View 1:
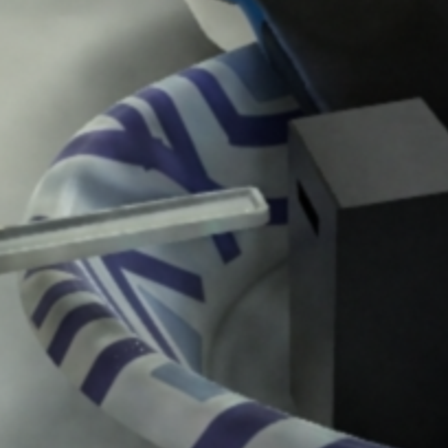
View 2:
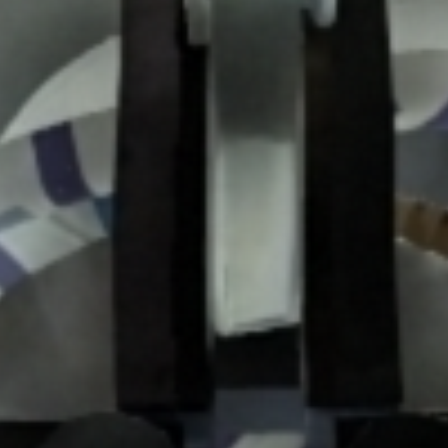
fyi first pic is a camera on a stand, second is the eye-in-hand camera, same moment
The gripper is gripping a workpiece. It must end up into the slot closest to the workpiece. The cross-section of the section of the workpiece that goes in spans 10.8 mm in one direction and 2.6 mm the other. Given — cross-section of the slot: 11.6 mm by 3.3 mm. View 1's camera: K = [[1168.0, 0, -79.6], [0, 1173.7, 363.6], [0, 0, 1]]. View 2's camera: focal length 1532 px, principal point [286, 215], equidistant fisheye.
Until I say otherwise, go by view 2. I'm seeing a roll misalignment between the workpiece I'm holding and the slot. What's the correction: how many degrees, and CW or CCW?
9° CW

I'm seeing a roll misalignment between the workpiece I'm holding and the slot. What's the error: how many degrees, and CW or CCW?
9° CCW

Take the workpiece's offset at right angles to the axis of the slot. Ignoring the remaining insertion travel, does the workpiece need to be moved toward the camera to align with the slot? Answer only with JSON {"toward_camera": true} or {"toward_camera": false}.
{"toward_camera": false}

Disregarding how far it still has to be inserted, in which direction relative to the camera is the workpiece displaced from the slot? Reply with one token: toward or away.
toward

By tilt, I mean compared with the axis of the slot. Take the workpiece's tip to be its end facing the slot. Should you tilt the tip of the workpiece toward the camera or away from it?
away

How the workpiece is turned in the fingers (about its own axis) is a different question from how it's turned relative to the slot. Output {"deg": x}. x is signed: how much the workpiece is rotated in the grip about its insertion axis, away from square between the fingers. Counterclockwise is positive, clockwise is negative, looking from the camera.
{"deg": 9}

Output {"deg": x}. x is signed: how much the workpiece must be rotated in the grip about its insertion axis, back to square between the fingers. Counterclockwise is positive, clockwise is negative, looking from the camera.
{"deg": -9}
